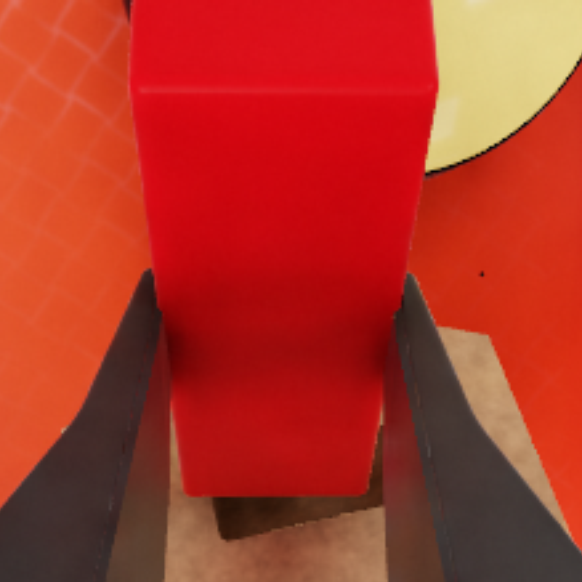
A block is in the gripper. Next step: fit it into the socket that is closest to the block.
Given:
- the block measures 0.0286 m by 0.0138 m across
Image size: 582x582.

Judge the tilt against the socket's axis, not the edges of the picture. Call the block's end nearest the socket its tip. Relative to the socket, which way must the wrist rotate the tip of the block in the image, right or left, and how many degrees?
Right, 4 degrees
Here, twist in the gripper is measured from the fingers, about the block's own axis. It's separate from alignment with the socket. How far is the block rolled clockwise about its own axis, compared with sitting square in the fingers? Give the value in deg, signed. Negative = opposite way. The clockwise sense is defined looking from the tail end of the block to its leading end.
-1
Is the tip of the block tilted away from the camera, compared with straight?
Yes
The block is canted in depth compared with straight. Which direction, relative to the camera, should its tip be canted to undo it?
Toward the camera
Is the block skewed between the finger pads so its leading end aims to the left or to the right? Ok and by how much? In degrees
0 deg
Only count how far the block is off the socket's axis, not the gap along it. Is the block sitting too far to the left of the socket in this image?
Yes
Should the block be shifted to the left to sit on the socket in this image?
No
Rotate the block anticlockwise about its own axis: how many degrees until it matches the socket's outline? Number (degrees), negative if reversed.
12
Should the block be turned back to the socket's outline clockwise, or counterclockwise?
counterclockwise
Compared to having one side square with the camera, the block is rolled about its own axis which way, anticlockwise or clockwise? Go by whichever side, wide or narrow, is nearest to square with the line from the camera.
Anticlockwise
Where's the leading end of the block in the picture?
(274, 458)
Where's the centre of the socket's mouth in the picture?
(304, 481)
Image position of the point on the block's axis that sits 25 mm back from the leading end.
(276, 379)
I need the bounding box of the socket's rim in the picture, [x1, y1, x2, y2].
[203, 422, 410, 543]
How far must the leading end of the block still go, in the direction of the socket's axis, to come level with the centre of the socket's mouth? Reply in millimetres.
5.6 mm
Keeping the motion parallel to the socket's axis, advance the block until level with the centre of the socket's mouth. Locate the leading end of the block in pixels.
(277, 479)
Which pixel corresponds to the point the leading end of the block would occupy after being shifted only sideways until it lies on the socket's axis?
(302, 461)
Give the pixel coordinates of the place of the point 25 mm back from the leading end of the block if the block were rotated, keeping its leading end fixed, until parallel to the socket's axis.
(259, 356)
